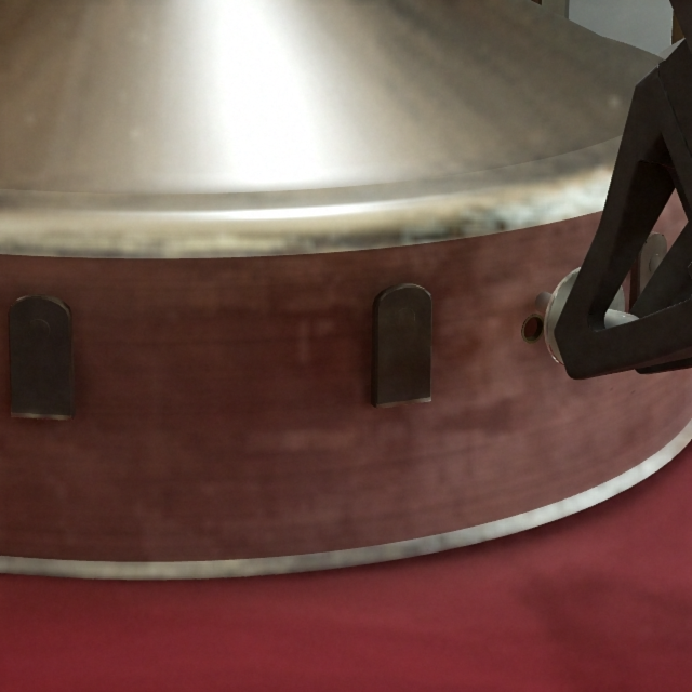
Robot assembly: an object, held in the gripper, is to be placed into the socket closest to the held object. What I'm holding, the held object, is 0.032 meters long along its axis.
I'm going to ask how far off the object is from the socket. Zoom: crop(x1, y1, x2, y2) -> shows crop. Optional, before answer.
crop(490, 240, 650, 400)
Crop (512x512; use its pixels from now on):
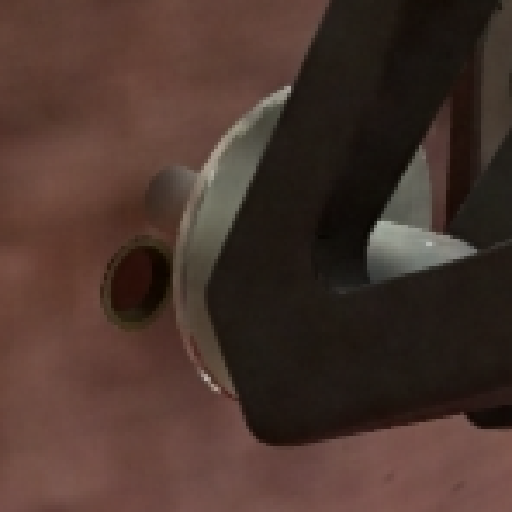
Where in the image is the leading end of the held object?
[168, 198]
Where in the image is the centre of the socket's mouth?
[140, 284]
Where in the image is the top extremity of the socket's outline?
[154, 247]
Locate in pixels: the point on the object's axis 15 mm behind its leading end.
[295, 242]
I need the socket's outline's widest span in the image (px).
78
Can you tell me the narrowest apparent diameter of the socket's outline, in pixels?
54
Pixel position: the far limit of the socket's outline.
[166, 293]
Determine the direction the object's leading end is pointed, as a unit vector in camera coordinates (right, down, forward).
[-0.60, -0.25, 0.76]
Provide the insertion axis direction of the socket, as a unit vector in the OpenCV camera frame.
[-0.61, -0.26, 0.75]
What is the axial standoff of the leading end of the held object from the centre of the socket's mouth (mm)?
1.0
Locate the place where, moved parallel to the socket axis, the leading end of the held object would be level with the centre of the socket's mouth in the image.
[160, 195]
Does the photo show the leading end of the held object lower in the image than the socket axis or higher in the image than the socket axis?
Higher
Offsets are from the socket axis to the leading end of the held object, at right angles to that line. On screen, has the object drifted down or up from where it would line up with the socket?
Up
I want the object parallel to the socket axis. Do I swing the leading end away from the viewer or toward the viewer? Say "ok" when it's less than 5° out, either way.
ok
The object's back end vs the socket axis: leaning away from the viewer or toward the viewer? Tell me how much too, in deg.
1° toward
